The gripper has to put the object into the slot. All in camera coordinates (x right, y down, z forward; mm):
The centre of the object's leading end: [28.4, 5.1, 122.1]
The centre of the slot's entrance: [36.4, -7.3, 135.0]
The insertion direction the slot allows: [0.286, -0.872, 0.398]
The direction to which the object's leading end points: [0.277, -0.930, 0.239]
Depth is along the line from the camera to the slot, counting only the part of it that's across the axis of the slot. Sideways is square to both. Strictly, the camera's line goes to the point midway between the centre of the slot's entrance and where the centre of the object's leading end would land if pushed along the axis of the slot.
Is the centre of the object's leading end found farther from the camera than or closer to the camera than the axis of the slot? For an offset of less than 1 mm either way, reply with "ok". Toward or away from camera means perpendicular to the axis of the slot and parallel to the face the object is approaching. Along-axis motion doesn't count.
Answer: Closer
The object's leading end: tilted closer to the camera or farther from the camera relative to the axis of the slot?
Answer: Closer
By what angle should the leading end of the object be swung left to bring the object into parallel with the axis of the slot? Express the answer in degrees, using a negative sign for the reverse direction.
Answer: 1.0
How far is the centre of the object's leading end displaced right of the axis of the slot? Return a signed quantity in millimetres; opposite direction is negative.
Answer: -2.0
